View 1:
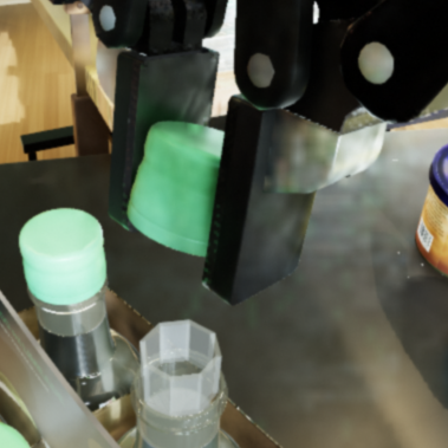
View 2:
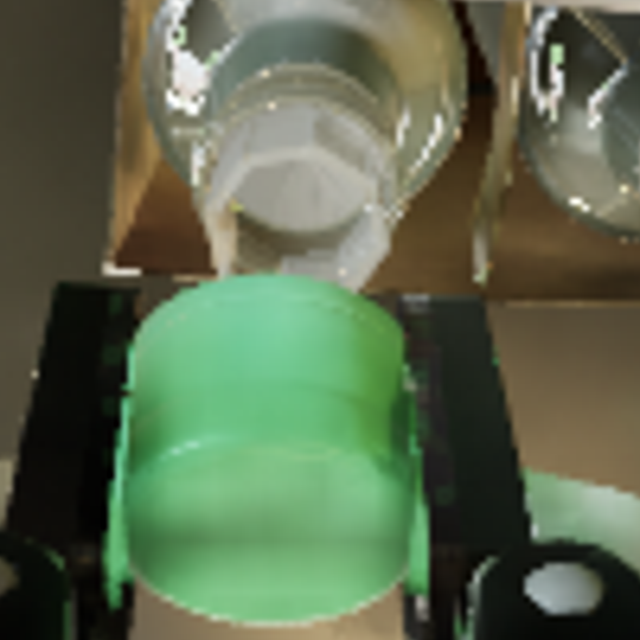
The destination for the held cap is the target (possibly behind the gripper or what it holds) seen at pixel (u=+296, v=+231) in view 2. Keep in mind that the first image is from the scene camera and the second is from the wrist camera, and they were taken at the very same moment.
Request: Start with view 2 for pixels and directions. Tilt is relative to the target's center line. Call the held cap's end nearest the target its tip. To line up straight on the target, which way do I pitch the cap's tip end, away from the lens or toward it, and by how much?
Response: Away from the lens, 22°

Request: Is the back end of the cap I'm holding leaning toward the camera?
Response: No.

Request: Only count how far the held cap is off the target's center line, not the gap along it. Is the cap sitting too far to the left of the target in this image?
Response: Yes

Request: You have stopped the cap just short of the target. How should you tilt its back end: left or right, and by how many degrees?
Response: Left, 2°

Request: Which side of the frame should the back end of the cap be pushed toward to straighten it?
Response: Left

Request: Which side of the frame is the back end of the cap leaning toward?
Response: Right
